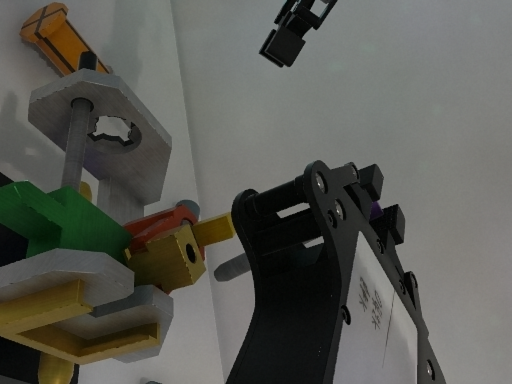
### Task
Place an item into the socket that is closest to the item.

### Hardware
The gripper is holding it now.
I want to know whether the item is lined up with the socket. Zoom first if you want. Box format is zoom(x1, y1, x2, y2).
zoom(140, 210, 260, 330)
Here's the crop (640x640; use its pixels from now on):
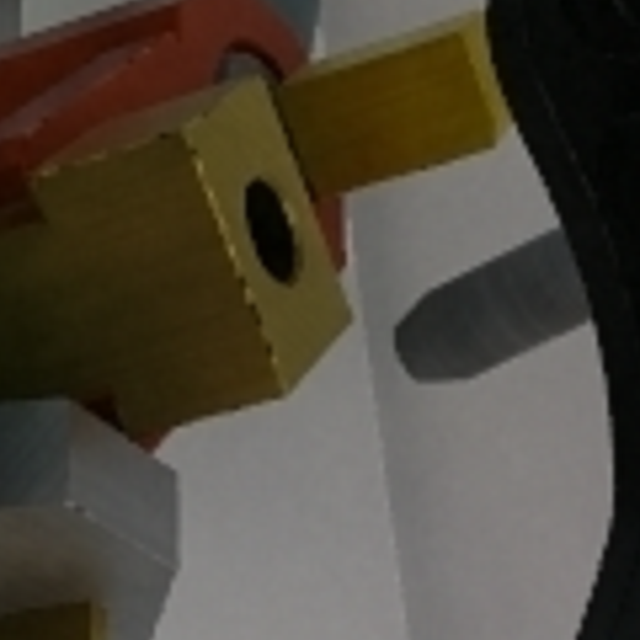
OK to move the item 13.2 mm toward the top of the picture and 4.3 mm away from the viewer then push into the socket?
Not yet. Tilt the item's back end 9° toward the bottom of the picture, pivoting on its leading end. Then make that move, and slide it straight in.
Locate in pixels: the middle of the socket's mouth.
(273, 229)
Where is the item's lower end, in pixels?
(407, 355)
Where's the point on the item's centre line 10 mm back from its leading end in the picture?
(511, 304)
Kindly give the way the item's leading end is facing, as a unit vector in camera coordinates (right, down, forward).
[-0.86, 0.45, 0.23]
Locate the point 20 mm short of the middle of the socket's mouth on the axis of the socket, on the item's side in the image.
(486, 163)
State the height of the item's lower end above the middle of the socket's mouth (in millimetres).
10.3
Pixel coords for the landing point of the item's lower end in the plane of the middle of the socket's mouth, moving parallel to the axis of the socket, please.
(295, 387)
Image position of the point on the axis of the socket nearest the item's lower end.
(382, 195)
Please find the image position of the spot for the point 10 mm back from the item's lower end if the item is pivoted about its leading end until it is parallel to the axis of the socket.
(518, 322)
